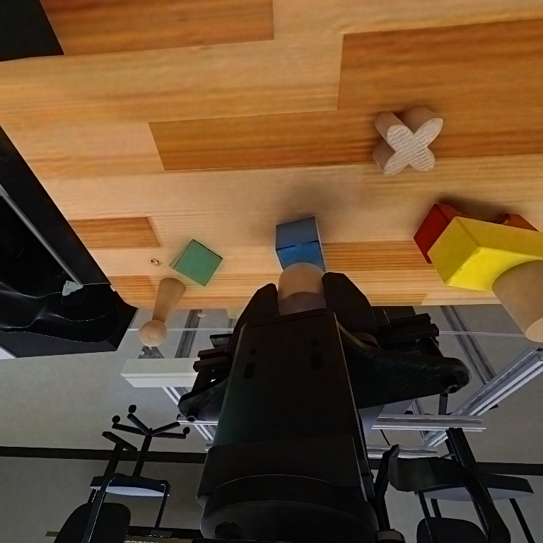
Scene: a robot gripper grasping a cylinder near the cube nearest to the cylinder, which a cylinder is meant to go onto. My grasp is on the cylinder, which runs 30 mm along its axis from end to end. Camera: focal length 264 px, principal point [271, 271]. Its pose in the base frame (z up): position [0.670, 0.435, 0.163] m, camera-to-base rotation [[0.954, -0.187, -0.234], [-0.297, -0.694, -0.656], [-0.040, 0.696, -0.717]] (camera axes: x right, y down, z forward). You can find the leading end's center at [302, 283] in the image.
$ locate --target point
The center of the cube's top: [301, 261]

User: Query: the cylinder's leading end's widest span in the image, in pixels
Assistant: 48
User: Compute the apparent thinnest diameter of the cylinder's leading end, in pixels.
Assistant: 40
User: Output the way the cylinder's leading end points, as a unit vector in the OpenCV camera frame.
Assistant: [0.07, -0.49, 0.87]
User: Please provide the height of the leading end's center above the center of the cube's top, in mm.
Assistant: 23.4
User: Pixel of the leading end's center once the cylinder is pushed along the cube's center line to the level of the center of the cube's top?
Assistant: [301, 257]
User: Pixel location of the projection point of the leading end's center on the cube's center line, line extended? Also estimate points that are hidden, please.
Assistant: [303, 287]
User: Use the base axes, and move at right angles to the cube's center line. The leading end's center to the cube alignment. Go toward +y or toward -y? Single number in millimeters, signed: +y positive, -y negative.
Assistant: -3.6
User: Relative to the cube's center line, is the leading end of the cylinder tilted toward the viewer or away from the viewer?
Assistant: away
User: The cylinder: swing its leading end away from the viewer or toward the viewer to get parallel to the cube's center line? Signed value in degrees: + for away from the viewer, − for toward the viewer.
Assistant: -14
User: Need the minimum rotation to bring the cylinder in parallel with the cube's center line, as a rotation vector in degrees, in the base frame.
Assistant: [14, -3, 0]
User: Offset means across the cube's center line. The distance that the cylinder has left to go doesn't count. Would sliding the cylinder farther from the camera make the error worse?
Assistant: No
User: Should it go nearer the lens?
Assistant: No
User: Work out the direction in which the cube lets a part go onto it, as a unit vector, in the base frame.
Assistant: [0.00, 0.00, -1.00]
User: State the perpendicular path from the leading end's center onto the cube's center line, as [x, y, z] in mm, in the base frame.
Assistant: [-0.5, -3.6, 0.0]
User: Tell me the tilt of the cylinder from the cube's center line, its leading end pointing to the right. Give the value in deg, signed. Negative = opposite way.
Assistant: 0
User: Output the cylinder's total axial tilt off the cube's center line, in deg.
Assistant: 14
